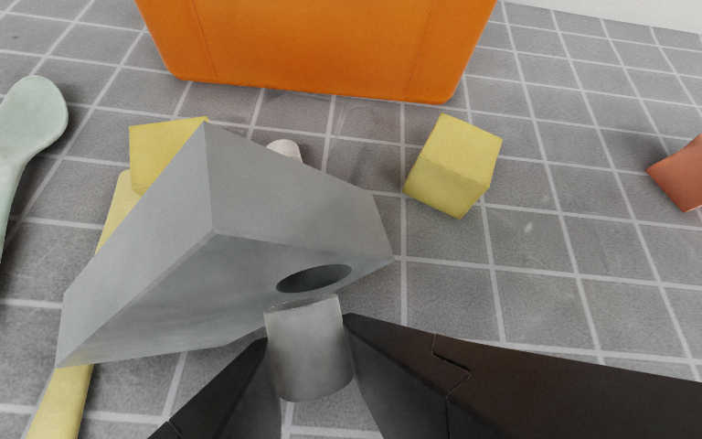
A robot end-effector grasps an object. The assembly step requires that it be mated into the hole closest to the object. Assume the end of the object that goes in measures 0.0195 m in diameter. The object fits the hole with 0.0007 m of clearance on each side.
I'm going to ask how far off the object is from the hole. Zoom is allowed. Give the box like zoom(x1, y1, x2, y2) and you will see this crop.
zoom(180, 219, 400, 439)
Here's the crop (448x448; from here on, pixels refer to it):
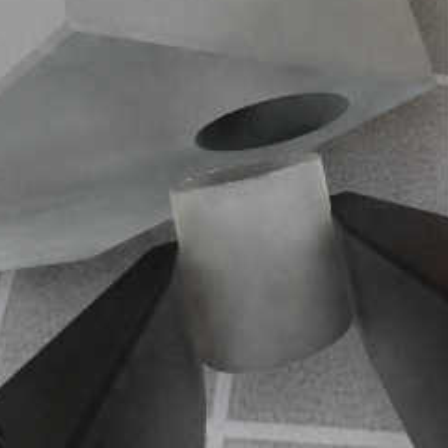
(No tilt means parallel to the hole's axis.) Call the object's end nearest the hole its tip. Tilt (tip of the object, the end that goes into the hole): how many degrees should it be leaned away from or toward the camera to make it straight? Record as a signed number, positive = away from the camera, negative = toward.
19°
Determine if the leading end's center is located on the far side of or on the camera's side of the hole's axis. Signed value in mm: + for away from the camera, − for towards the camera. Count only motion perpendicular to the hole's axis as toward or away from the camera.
-0.1
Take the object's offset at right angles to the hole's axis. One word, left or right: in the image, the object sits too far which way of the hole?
left
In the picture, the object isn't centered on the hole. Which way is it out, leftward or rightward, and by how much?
Leftward, 4.8 mm
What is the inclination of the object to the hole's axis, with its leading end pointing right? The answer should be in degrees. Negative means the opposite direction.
1
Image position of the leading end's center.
[245, 170]
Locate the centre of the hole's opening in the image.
[273, 123]
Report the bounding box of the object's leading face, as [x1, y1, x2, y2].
[168, 152, 319, 190]
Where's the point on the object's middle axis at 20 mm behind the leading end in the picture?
[275, 329]
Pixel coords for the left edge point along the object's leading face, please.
[168, 187]
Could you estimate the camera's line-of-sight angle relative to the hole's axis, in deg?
74°
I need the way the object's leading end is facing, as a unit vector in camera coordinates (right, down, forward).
[-0.20, -0.97, 0.11]
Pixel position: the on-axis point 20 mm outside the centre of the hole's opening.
[309, 280]
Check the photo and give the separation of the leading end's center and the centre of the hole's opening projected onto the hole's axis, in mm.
5.1 mm
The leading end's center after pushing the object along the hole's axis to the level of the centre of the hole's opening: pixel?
[238, 132]
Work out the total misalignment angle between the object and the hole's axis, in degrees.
20°
